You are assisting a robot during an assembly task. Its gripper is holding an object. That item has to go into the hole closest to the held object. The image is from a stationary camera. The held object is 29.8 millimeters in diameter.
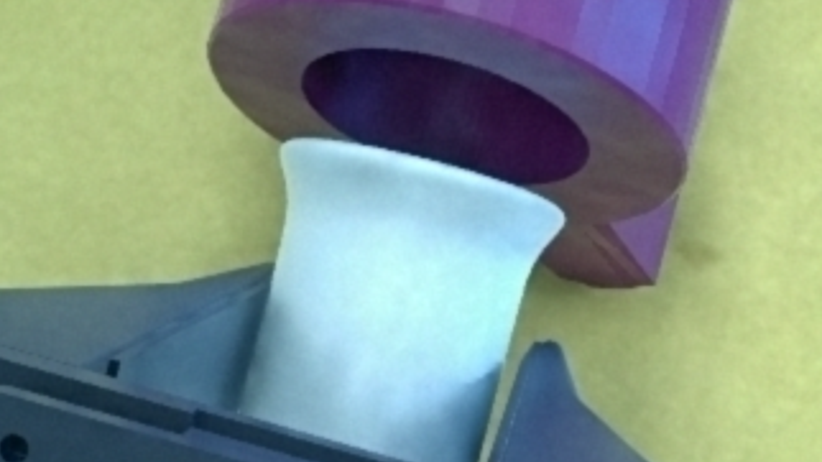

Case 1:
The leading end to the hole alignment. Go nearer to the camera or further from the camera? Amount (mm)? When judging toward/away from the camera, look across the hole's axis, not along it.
0 mm
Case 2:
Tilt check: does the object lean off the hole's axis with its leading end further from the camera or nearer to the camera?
Nearer
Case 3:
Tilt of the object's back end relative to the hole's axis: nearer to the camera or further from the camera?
Further
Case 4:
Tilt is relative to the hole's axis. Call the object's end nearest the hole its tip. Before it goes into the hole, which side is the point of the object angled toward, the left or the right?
It's angled toward the left.
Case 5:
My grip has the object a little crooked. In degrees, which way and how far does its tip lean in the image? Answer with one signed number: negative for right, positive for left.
2°
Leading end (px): [425, 175]
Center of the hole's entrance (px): [444, 118]
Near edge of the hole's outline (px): [461, 61]
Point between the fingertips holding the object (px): [408, 363]
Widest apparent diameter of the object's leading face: 293 px
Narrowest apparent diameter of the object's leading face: 34 px
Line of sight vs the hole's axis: 68 degrees
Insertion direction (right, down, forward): [0.25, -0.91, 0.32]
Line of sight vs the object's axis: 83 degrees
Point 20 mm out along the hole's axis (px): [394, 295]
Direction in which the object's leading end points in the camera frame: [0.24, -0.97, 0.07]
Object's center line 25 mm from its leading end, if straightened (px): [361, 399]
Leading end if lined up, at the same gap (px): [428, 175]
